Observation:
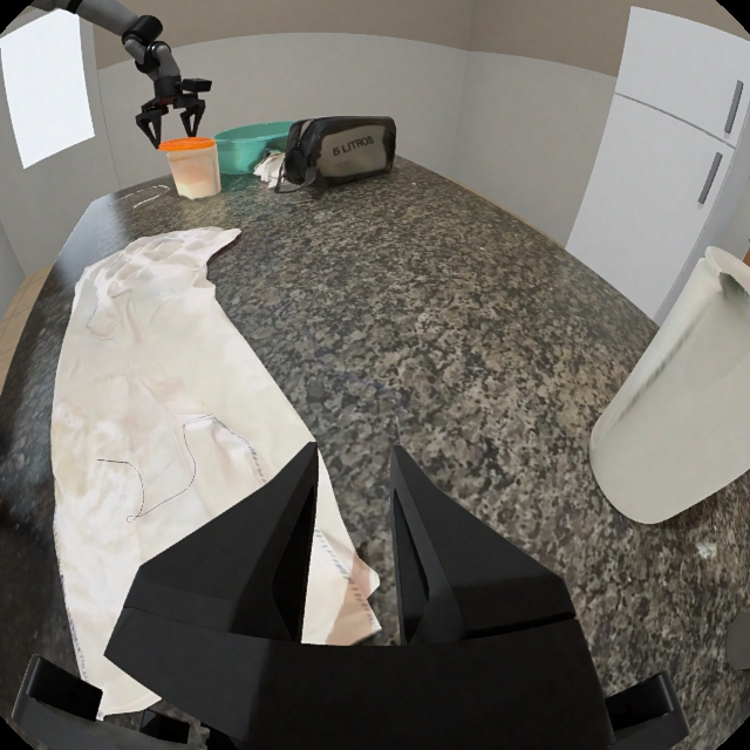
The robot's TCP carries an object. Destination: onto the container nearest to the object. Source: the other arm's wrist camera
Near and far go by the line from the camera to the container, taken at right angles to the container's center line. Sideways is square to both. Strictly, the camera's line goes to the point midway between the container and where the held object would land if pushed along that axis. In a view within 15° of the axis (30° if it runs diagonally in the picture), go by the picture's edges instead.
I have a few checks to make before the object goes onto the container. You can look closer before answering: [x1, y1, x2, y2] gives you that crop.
[120, 90, 240, 210]
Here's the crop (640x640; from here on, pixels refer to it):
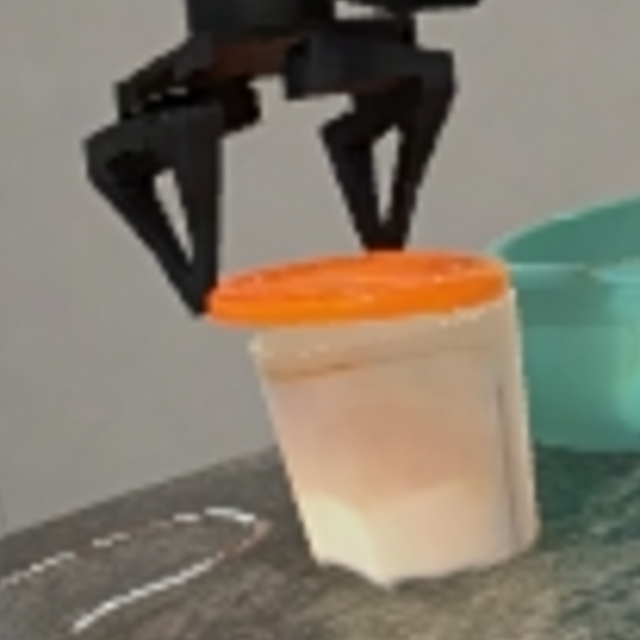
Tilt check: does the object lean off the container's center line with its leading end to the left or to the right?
left
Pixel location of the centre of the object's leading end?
(355, 299)
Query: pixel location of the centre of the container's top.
(380, 316)
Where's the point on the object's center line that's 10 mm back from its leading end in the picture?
(355, 273)
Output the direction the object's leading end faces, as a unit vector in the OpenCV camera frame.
[-0.18, 0.70, 0.69]
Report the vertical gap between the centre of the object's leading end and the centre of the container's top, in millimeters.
10.6 mm
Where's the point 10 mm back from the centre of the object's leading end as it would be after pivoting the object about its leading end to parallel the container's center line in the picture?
(351, 274)
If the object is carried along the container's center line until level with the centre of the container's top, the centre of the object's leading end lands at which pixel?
(359, 326)
